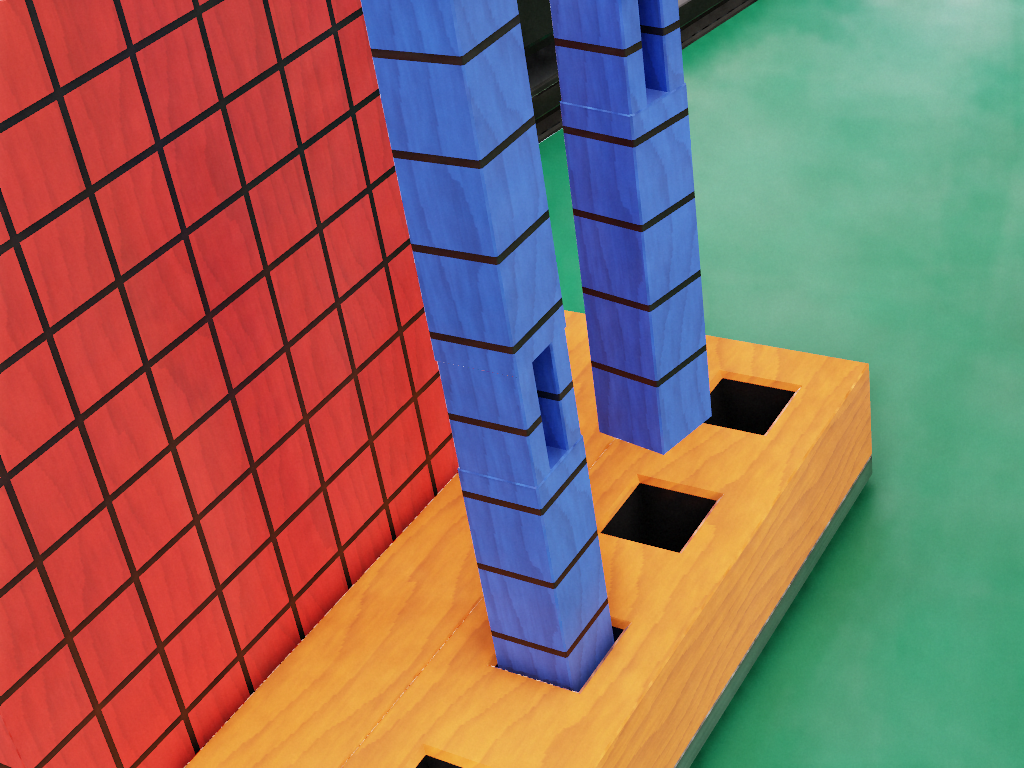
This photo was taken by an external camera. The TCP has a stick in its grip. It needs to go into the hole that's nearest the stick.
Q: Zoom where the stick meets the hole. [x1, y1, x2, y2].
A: [380, 160, 920, 700]
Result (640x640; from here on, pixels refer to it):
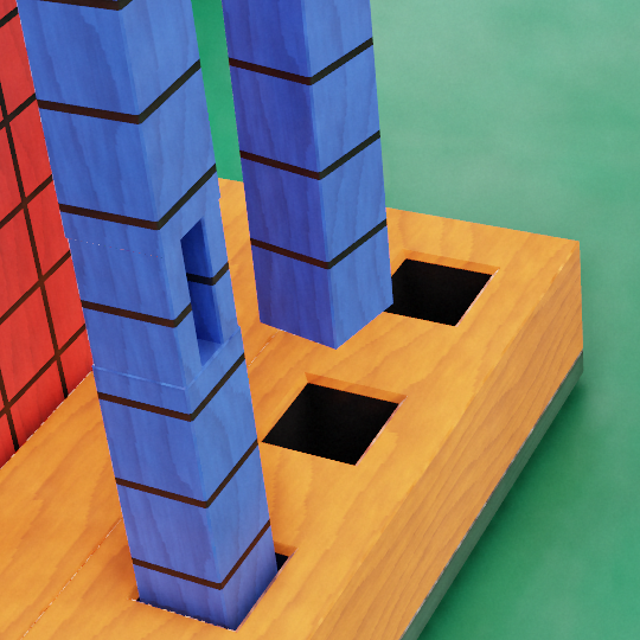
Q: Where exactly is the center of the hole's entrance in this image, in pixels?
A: [329, 417]
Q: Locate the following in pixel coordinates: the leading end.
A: [326, 313]
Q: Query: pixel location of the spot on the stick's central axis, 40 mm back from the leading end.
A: [302, 63]
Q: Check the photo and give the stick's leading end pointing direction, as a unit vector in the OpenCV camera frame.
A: [0.13, 0.85, 0.51]
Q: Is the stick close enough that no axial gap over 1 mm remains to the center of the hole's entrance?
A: no
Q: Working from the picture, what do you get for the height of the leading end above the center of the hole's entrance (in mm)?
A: 18 mm
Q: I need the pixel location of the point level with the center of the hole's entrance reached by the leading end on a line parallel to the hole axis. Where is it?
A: [338, 410]
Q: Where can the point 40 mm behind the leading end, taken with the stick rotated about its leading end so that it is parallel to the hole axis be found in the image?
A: [296, 69]
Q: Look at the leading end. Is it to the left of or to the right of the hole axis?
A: right
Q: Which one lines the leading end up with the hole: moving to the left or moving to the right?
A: left
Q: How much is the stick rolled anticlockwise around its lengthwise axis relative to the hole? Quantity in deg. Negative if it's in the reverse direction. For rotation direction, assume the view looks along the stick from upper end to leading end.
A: -10.4
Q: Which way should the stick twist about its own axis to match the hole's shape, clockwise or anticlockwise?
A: anticlockwise
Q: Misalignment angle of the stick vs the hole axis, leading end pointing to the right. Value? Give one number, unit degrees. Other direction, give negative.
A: -1.1
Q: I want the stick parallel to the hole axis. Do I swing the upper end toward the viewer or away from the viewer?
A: toward
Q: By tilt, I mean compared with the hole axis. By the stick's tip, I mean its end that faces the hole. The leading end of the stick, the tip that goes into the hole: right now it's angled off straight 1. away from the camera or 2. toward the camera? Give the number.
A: 2
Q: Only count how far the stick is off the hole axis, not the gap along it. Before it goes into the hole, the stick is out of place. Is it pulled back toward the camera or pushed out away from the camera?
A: Pushed out
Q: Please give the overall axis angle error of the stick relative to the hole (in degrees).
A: 2.4 degrees
